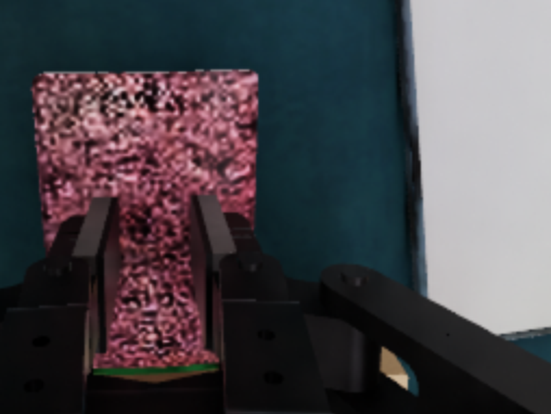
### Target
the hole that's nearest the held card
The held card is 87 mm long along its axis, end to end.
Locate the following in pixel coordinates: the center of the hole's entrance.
[150, 368]
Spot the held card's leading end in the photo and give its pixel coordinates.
[152, 364]
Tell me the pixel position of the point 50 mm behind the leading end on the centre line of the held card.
[148, 208]
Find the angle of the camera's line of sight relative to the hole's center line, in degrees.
53°
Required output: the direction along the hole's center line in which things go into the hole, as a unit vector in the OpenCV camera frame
[0.01, 0.98, 0.20]
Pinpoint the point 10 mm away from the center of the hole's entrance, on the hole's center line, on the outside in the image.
[149, 337]
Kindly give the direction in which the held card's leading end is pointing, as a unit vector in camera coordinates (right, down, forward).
[0.01, 0.96, 0.27]
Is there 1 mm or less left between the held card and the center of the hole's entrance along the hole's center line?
Yes
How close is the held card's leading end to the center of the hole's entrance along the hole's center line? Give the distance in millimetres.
0.7 mm
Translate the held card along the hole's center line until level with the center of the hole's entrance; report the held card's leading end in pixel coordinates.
[152, 366]
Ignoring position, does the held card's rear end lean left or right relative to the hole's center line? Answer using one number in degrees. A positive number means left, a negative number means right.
0
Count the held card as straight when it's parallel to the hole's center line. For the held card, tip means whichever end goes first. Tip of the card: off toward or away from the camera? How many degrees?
Away, 4°
